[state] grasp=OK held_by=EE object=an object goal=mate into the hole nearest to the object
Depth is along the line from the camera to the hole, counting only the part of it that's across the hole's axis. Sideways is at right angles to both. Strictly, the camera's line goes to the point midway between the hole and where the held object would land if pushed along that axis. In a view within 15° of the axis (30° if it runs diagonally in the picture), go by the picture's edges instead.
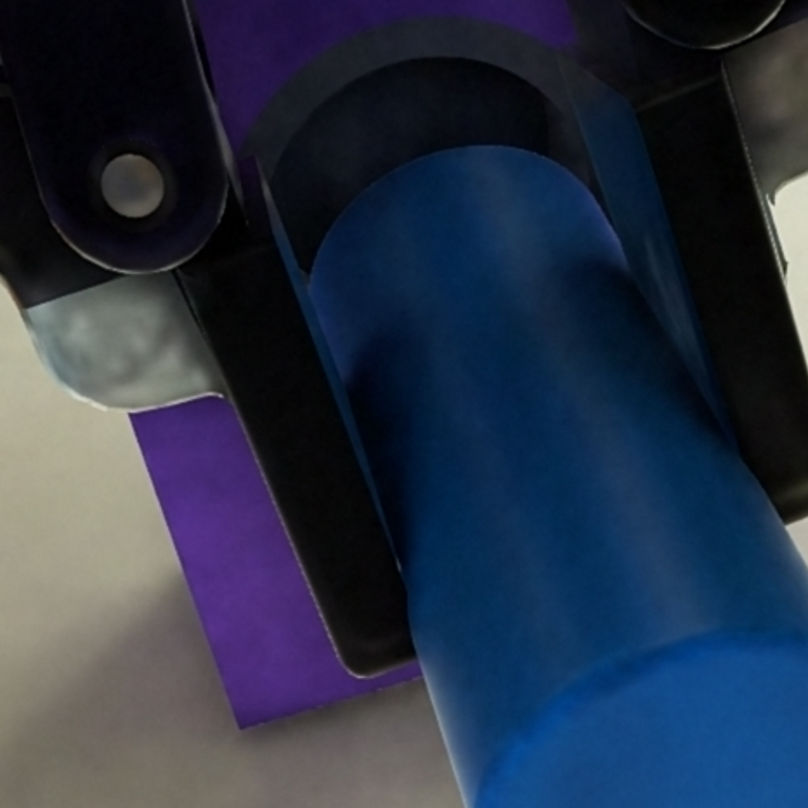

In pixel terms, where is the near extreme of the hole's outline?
(359, 76)

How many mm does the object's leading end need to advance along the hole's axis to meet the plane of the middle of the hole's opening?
4 mm

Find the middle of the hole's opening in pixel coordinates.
(429, 217)

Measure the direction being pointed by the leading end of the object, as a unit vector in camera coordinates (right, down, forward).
[-0.21, -0.61, 0.76]

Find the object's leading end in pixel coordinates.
(457, 273)

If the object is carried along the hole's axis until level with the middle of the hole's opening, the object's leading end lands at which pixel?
(449, 258)

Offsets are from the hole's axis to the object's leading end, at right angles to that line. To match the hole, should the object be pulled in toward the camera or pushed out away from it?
Pulled in

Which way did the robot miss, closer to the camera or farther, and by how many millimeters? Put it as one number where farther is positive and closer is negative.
+5 mm

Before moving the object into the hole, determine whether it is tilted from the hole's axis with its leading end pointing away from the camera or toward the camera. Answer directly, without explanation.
Toward

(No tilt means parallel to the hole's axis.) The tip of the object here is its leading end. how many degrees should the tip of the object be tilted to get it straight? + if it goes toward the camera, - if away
-11°
